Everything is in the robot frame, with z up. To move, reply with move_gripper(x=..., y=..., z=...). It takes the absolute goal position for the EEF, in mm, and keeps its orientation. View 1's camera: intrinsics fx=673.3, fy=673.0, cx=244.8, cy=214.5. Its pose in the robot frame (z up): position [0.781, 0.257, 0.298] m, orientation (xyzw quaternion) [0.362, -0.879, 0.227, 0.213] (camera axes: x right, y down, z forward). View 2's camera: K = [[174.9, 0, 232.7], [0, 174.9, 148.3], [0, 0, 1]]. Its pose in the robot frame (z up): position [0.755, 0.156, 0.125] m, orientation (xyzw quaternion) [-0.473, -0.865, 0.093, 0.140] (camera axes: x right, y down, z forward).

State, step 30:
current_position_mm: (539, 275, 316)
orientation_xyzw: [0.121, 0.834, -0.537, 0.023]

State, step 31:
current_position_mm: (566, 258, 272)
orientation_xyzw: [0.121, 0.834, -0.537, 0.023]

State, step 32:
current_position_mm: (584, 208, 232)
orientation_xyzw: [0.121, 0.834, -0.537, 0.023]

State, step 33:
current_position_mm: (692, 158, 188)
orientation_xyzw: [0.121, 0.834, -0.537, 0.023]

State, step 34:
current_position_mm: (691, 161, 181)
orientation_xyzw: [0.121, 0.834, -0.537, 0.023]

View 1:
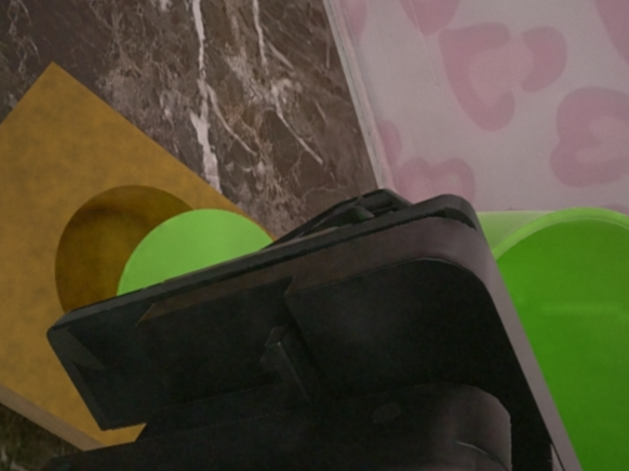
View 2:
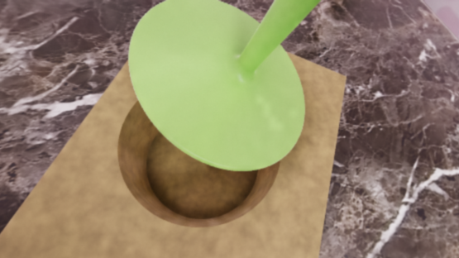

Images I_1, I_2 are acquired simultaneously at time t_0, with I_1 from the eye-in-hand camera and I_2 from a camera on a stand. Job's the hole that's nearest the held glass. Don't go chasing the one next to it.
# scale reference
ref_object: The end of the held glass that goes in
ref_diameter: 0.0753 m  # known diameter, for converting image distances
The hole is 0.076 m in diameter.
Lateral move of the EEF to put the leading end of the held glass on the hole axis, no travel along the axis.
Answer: move_gripper(x=714, y=162, z=181)
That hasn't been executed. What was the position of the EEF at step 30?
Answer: (539, 275, 316)
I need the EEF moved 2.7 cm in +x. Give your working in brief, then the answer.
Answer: Now at (691, 161, 181)
Move by (27, 0, 0)
x: 691 + 27 = 718
y: 161 + 0 = 161
z: 181 + 0 = 181
Answer: move_gripper(x=718, y=161, z=181)
